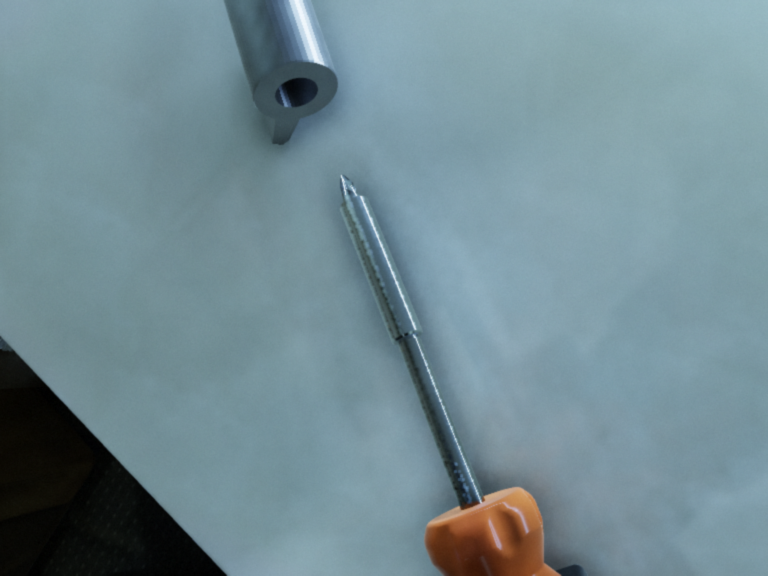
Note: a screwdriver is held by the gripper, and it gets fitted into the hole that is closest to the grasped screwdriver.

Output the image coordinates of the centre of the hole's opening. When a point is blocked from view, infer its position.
(296, 93)
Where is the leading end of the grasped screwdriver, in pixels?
(342, 175)
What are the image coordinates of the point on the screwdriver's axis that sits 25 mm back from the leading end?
(368, 241)
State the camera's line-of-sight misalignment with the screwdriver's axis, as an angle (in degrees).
57
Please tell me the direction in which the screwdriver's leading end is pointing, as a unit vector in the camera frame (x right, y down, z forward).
[-0.34, -0.87, 0.34]
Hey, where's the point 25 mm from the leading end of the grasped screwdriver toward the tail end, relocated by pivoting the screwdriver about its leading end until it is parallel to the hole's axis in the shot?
(365, 245)
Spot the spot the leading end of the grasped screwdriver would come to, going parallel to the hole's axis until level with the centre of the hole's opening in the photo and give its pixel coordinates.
(317, 100)
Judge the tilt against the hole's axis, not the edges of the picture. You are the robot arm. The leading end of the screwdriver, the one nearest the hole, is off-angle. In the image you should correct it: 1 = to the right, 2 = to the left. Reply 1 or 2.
1
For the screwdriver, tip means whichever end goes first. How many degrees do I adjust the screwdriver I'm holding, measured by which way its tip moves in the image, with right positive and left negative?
3°
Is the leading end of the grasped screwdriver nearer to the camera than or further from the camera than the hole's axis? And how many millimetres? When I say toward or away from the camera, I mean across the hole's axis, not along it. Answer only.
7.0 mm further
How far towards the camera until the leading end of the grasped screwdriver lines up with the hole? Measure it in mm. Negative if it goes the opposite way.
+7.0
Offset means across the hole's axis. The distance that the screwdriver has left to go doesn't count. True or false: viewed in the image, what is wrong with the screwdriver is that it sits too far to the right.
True
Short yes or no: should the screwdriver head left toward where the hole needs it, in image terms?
Yes
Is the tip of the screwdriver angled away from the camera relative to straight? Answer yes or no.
yes
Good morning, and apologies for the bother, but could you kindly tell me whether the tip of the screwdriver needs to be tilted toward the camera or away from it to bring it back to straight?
Toward
